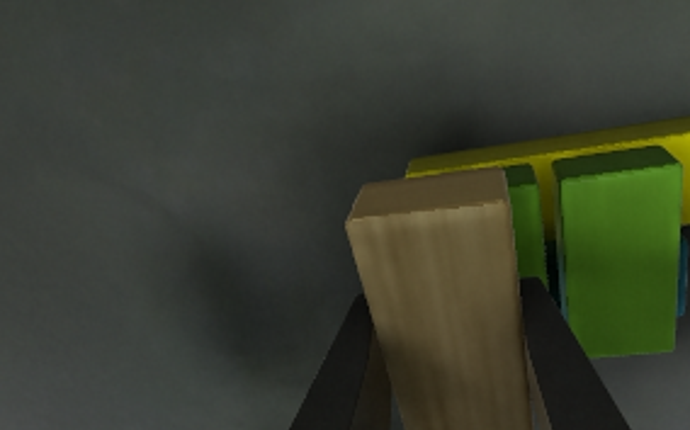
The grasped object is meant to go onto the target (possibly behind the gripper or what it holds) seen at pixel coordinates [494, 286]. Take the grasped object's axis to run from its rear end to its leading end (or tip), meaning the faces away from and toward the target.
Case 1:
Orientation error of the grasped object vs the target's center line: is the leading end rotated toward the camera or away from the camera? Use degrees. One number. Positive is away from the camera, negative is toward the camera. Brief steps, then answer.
If it were straight, the grasped object would be seen about 34° from end-on
It's seen about 37° from end-on
Its rear end leans 37 - 34 = 3° away from the camera, so its leading end points toward the camera
So: -3

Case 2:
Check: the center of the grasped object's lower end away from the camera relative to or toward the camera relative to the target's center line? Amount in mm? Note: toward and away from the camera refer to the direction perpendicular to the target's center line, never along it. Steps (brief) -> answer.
Leading end at (453, 295), target at (494, 286)
Gap along the axis ≈ 25.1 mm
Pushed straight on, it lands at (456, 238)
Its miss has a component of 48.2 px toward the camera
Scale that way ≈ 3.33 px/mm
Offset = 48.2 / 3.33 = 14.5 mm
So: Toward, 14.5 mm

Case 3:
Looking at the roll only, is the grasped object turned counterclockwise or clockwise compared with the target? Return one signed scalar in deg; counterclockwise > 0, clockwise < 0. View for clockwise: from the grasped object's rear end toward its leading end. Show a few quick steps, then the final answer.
Across its leading end, its midline runs from (391, 301) to (517, 288)
Matched to the target, that would run from (391, 301) to (517, 288)
So it's rolled about 0°
So: 0

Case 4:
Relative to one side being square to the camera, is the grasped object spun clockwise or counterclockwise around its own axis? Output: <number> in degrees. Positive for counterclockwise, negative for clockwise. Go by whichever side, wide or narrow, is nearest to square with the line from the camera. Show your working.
Across its leading end, its midline runs from (391, 301) to (517, 288)
Square to the camera, that would run from (390, 292) to (517, 298)
So it's rolled about 10° counterclockwise
So: 10
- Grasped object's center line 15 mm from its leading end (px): (451, 344)
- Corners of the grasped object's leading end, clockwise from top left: (359, 181), (503, 161), (527, 386), (415, 393)
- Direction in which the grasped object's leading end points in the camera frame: [0.08, -0.50, 0.86]
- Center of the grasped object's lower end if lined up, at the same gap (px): (498, 350)
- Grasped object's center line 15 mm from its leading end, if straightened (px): (449, 342)
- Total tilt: 3°
